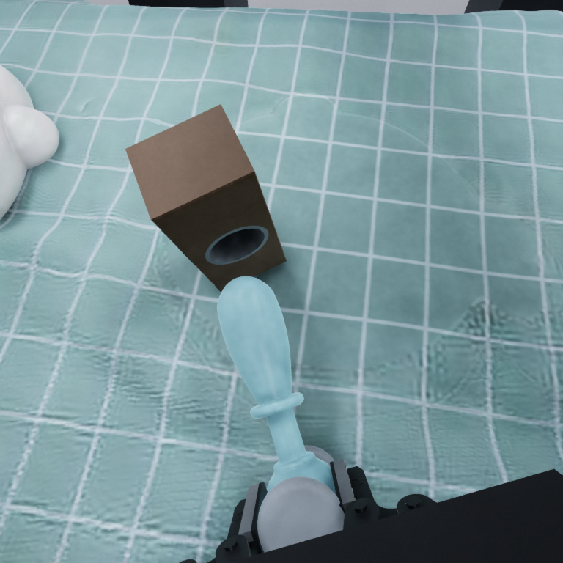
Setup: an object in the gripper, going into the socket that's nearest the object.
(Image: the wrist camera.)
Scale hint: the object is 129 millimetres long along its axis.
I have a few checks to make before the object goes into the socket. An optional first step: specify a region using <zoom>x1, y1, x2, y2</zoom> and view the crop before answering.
<zoom>100, 150, 430, 480</zoom>
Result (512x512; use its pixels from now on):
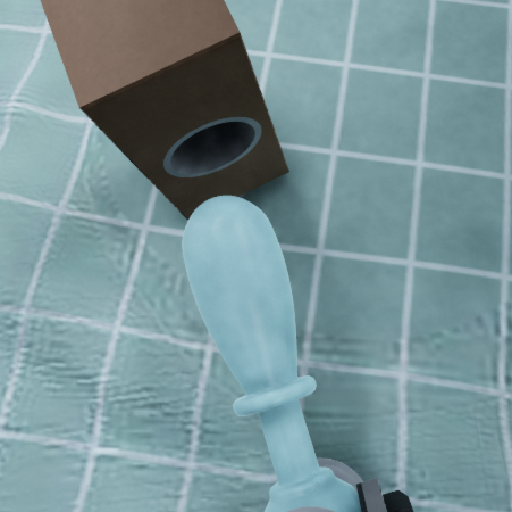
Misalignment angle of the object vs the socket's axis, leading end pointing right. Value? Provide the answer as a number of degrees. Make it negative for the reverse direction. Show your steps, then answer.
Leading end at (215, 198)
50 mm back along its center line: (258, 343)
If it were straight, that would be at (274, 335)
The difference has a component of 18.6 px left
At about 3.21 px/mm, that's 18.6 / 3.21 = 5.8 mm
Its rear end leans asin(5.8 / 50) = 7° that way, so its leading end points right
Final answer: 7
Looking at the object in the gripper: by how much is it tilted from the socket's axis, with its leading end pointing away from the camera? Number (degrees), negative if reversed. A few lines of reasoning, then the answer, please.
If it were straight, the object would be seen about 66° from end-on
It's seen about 75° from end-on
Its rear end leans 75 - 66 = 9° away from the camera, so its leading end points toward the camera
Final answer: -9
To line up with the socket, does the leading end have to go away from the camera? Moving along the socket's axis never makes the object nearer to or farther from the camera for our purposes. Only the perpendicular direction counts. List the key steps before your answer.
Leading end at (215, 198), socket at (213, 148)
Gap along the axis ≈ 22.5 mm
Pushed straight in, it lands at (191, 143)
Its miss has a component of 13.0 px toward the camera
Scale that way ≈ 1.34 px/mm
Offset = 13.0 / 1.34 = 9.7 mm
Final answer: Yes
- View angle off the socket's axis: 62 degrees
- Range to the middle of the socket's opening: 22.8 cm
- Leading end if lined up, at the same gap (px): (236, 200)
